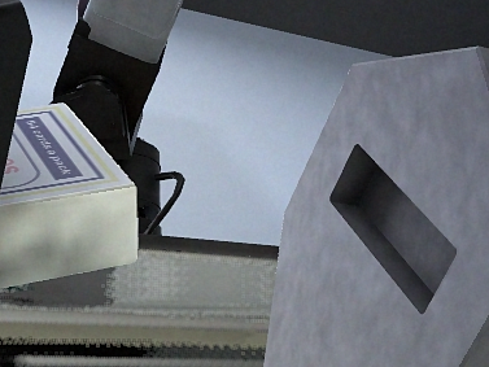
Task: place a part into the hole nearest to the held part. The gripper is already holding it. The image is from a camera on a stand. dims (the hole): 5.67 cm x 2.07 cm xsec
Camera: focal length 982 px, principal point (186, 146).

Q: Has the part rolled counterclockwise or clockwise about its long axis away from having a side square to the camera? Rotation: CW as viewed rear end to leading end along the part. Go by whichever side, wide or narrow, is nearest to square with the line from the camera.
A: Clockwise

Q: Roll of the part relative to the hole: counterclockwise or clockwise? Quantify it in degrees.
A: 8 degrees counterclockwise

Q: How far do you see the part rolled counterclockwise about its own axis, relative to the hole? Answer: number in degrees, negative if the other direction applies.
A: +8

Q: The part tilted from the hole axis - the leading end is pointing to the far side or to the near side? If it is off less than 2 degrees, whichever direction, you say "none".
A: Near side

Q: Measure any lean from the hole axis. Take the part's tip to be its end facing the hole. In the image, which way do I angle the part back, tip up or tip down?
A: Tip down

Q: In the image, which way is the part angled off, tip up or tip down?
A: Tip up
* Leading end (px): (100, 175)
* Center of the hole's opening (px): (387, 222)
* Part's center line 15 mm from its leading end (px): (38, 185)
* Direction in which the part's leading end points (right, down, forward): [0.92, -0.14, 0.35]
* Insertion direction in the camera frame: [0.89, 0.16, 0.43]
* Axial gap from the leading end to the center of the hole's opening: 0.0862 m
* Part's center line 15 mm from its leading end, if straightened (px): (40, 165)
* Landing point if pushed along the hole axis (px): (387, 222)
